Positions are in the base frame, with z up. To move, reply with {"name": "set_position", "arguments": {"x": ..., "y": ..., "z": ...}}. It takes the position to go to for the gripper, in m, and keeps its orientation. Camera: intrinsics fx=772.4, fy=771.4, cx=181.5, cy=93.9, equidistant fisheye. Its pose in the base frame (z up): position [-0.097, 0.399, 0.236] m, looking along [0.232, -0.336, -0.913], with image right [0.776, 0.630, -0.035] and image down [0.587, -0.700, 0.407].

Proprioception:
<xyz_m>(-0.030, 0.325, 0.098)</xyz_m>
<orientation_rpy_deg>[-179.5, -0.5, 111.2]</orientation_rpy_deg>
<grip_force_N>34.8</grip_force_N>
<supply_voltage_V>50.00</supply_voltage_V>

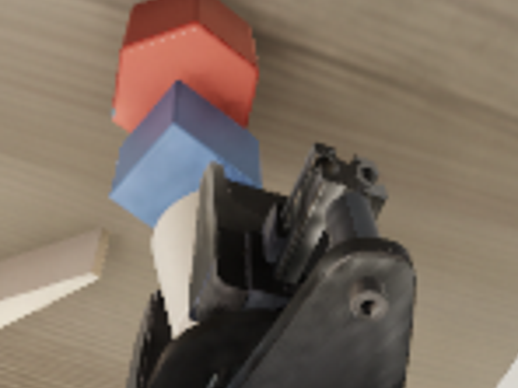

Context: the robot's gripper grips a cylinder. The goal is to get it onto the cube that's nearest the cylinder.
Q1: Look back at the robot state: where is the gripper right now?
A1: (-0.030, 0.325, 0.098)
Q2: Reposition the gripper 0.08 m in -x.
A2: {"name": "set_position", "arguments": {"x": -0.110, "y": 0.325, "z": 0.098}}
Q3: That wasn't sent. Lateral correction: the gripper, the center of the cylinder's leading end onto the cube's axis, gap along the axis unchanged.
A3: {"name": "set_position", "arguments": {"x": -0.033, "y": 0.318, "z": 0.098}}
